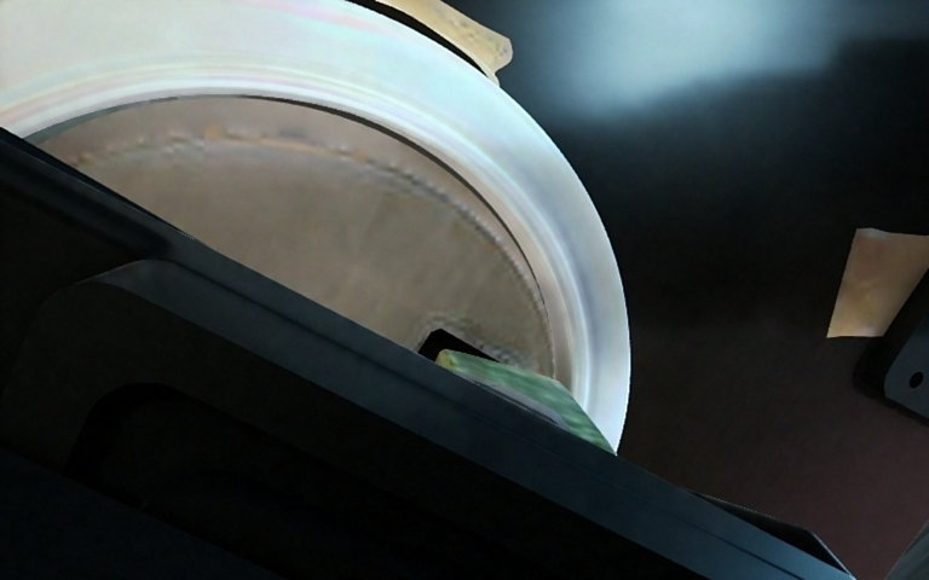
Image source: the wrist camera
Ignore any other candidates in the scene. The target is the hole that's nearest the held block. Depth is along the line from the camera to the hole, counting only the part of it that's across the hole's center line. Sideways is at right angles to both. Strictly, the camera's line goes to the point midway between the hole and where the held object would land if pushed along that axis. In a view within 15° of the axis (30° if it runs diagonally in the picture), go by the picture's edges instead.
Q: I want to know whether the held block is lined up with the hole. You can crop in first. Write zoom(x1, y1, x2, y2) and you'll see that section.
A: zoom(190, 140, 630, 580)
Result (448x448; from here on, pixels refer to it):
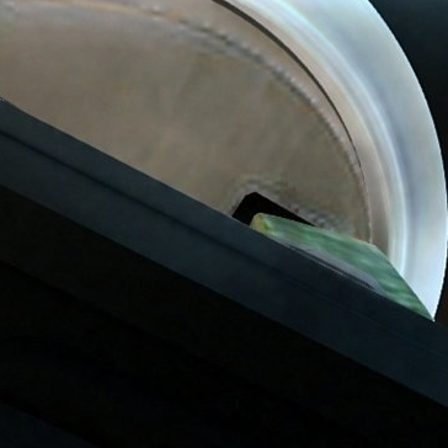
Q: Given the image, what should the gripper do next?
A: Swing the held block's tail end 3° to the right, pivoting on its leading end. Turn it 13° clockwise, as seen from its tail end. Move the held block 0.5 cm to the left and 0.7 cm away from the viewer. Then push it straight in.
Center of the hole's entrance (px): (264, 283)
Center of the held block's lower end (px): (290, 286)
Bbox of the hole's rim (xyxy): [160, 188, 361, 368]
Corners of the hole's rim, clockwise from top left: (249, 188), (361, 250), (277, 368), (160, 319)
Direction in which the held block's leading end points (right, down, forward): [-0.25, -0.35, 0.90]
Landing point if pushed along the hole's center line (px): (269, 252)
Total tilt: 3°
